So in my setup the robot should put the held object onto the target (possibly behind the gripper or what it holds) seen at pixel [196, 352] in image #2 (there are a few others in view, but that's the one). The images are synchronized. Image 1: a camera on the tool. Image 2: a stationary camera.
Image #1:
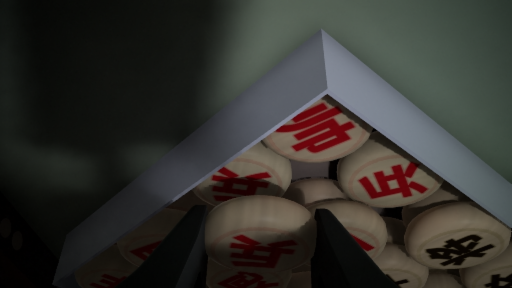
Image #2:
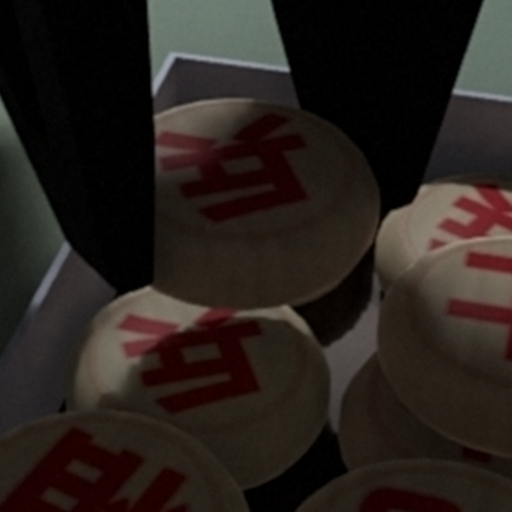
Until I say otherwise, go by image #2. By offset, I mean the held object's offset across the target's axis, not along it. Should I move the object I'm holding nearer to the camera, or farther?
I should move it nearer.
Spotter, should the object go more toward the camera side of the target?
Yes
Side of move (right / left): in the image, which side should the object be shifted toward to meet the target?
Left
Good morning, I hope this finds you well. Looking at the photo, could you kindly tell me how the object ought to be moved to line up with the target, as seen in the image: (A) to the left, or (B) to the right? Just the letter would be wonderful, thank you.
A
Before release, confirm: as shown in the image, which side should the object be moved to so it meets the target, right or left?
Left
